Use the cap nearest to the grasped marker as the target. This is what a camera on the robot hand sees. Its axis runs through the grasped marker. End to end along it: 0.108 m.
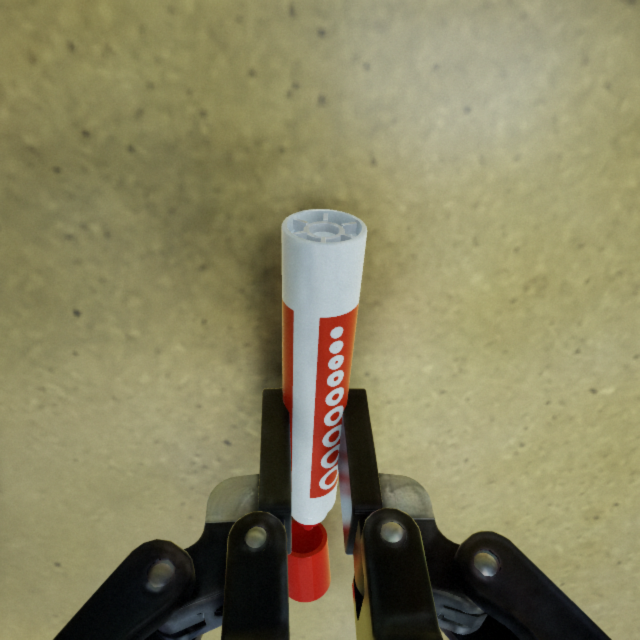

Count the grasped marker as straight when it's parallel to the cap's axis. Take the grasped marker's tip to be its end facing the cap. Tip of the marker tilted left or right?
Left

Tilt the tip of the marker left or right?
Right

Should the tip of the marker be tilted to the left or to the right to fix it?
The tip should be tilted to the right.

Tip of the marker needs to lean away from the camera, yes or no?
No

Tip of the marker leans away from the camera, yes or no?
Yes

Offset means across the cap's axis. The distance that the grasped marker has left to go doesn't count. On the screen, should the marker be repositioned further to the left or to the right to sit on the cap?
It should be repositioned further to the left.

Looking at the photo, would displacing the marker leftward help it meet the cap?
Yes

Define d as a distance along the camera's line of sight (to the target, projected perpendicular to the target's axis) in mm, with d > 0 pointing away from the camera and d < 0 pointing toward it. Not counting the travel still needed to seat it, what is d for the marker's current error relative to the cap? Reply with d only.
-2.9

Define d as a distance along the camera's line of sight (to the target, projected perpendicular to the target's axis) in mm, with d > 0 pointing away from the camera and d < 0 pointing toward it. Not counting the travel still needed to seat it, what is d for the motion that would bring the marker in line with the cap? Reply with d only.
2.9

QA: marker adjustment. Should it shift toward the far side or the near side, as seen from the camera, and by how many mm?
Far side, 2.9 mm
